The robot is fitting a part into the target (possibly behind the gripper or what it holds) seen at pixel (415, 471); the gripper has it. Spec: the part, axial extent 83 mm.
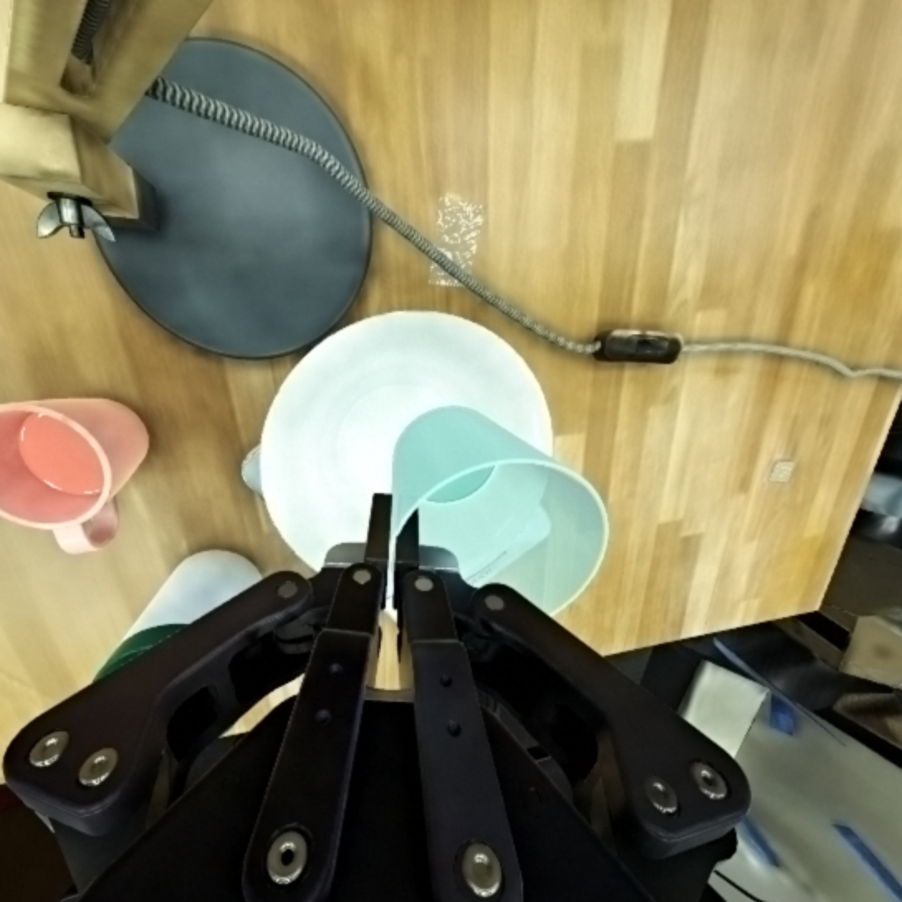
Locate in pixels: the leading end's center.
(446, 457)
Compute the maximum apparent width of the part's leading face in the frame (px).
109
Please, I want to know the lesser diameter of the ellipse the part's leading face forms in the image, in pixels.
95
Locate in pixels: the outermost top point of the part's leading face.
(450, 404)
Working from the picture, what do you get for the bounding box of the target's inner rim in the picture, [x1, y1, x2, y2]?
[265, 317, 548, 591]
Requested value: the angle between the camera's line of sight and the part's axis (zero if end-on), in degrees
29
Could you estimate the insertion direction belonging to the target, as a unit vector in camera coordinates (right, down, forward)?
[-0.18, -0.34, 0.92]
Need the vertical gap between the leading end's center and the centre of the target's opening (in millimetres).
4.5
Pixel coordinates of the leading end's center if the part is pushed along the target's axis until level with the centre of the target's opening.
(444, 454)
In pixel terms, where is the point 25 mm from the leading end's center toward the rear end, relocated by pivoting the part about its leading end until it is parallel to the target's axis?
(461, 473)
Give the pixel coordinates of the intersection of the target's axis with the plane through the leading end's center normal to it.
(416, 474)
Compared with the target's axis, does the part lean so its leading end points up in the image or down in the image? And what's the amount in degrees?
8 deg up
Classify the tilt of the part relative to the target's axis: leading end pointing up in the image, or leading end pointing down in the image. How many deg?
8 deg up
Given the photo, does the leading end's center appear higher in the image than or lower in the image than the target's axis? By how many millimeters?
8.4 mm higher
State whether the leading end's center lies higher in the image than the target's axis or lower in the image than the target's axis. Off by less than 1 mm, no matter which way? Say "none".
Higher
